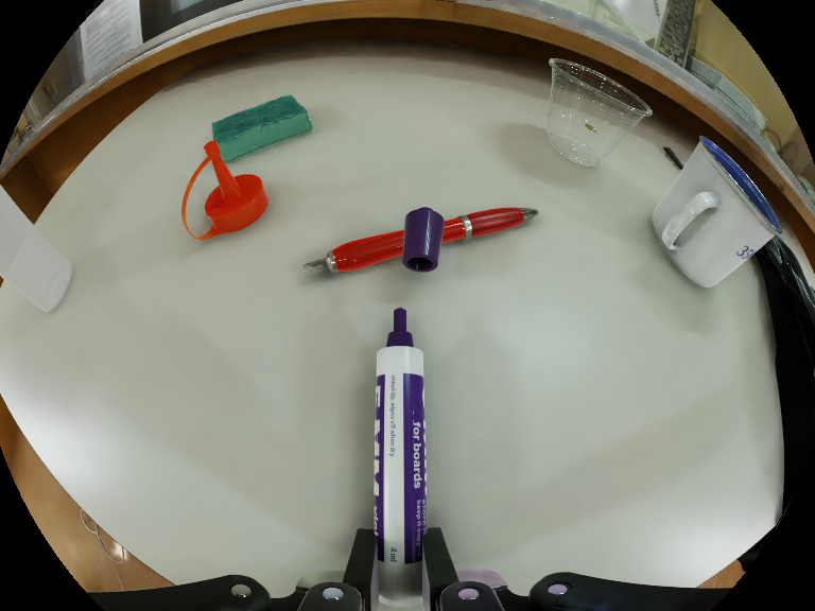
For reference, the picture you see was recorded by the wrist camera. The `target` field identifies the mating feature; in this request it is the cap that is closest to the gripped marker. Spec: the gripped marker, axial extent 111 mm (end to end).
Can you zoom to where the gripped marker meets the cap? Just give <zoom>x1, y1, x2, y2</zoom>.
<zoom>290, 190, 470, 370</zoom>
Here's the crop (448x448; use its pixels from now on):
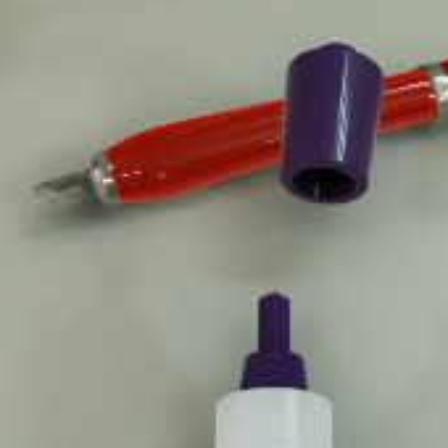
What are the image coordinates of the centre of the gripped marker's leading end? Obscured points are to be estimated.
x=274, y=290
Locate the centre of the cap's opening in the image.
x=323, y=184
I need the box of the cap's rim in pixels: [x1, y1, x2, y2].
[291, 167, 355, 199]
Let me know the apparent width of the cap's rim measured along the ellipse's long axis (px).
64 px
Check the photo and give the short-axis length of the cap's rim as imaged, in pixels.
32 px
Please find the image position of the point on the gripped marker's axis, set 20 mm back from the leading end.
x=273, y=411
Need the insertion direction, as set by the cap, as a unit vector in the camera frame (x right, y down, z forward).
[0.11, -0.92, 0.37]
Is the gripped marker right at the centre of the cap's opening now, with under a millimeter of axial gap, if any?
no
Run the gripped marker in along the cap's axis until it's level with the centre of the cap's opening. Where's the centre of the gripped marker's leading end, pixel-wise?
x=290, y=171
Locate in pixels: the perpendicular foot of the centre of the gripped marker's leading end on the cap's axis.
x=310, y=301
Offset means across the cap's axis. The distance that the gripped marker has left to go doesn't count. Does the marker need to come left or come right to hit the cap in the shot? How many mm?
Right, 6.0 mm
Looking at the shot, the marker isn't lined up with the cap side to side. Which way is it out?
Left
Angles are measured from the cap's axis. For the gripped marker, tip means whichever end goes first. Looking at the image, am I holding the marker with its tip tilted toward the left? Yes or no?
Yes
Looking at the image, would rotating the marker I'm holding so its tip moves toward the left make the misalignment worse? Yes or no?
Yes
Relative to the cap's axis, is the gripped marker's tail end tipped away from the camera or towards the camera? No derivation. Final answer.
towards
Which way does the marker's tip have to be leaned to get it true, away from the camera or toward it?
Toward
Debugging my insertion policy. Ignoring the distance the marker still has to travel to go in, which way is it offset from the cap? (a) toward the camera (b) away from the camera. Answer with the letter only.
a
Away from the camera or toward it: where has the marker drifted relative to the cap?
Toward it
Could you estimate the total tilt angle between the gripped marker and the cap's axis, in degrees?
8.9°
